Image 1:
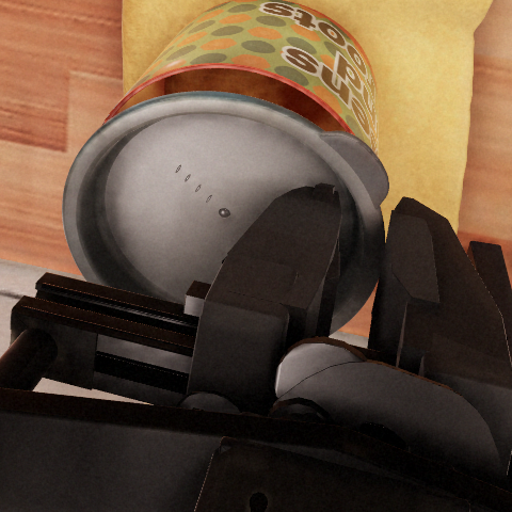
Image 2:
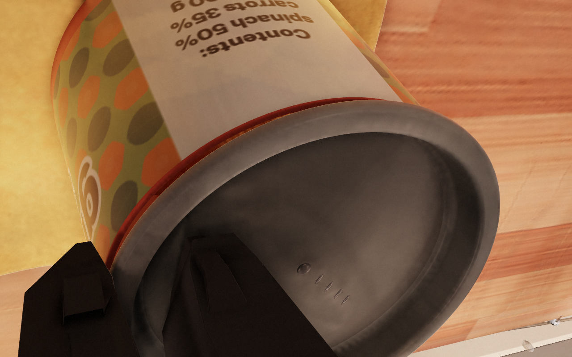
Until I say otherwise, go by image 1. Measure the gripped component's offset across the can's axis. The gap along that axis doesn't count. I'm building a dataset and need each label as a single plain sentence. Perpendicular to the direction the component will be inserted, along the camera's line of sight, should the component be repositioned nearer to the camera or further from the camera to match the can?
It should be repositioned nearer to the camera.
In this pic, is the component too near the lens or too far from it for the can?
Too far
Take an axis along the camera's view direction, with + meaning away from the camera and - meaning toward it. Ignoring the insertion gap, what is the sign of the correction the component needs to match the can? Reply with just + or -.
-
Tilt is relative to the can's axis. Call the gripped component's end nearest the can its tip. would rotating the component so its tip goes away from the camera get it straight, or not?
yes
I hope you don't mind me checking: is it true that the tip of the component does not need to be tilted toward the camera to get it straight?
Yes
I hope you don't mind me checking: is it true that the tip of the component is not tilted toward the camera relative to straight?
No
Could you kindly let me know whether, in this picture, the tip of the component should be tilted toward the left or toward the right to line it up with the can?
The tip should be tilted toward the right.
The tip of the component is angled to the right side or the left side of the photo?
It is angled to the left side.
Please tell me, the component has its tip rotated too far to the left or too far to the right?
Too far to the left.
